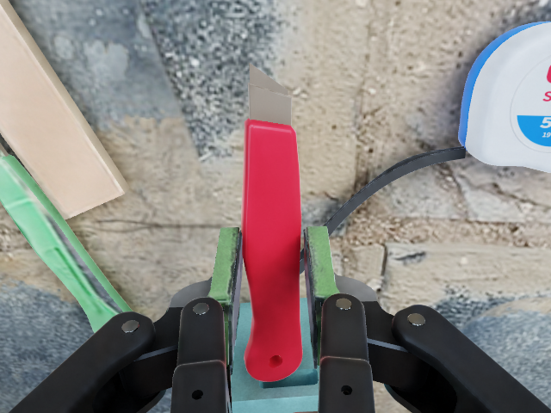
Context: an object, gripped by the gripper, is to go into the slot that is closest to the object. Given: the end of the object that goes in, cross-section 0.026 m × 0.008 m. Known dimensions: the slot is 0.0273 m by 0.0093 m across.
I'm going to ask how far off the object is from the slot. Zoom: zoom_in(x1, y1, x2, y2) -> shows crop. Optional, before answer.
zoom_in(180, 153, 440, 413)
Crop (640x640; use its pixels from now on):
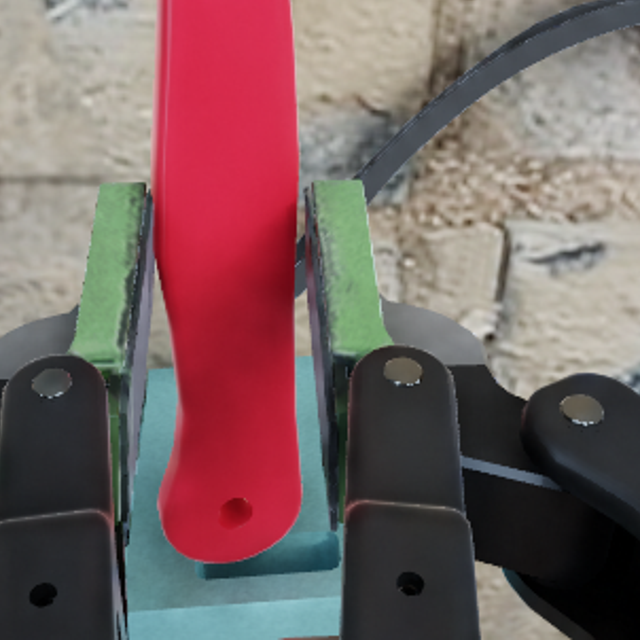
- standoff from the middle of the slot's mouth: 3 mm
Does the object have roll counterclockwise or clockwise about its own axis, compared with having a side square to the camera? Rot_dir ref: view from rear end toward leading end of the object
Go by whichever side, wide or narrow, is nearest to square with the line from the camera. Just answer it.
counterclockwise
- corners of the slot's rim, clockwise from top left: (196, 541), (337, 529), (342, 569), (194, 580)
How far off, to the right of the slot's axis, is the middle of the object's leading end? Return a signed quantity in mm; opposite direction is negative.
-7
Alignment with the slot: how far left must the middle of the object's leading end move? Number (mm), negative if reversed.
-7
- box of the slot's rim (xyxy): [194, 529, 342, 580]
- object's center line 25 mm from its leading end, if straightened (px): (215, 446)
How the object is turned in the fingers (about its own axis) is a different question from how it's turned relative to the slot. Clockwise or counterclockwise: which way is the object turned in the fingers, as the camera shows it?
counterclockwise
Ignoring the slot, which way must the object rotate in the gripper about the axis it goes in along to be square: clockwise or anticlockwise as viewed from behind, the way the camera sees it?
clockwise
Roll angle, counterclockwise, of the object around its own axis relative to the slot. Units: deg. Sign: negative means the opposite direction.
13
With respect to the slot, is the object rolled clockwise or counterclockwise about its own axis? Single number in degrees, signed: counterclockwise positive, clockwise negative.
13
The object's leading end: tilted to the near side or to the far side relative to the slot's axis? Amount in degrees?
far side, 4 deg
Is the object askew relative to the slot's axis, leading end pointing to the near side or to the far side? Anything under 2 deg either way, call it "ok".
far side
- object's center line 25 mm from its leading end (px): (228, 452)
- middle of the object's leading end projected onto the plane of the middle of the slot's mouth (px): (232, 560)
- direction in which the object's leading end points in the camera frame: [0.02, 0.87, 0.49]
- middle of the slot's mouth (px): (267, 554)
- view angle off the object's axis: 39 deg
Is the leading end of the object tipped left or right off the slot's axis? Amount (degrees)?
left, 5 deg
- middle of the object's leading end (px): (231, 549)
